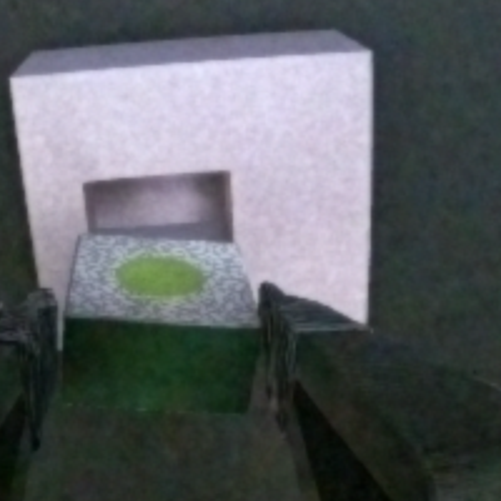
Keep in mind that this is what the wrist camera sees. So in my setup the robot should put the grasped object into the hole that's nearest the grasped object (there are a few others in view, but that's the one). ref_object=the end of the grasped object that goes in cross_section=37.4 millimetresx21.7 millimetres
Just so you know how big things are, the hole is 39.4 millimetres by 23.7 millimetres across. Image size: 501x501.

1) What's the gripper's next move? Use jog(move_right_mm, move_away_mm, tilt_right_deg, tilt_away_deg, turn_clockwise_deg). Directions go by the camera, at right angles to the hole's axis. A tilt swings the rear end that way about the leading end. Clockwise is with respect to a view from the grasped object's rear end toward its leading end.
jog(1.6, -3.5, 0, -1, -9)
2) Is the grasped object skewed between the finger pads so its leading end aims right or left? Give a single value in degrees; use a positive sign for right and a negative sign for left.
0.2
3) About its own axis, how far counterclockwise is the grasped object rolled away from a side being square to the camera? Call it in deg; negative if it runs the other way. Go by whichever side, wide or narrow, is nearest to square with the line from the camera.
-5.6
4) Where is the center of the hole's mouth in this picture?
x=159, y=216
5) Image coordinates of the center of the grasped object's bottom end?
x=155, y=277
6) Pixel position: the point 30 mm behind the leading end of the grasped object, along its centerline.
x=157, y=347
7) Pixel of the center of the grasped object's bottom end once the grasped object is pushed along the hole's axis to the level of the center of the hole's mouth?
x=154, y=229
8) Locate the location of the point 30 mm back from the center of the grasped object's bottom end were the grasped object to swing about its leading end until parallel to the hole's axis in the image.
x=156, y=344
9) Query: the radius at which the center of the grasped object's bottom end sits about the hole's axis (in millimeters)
4 mm
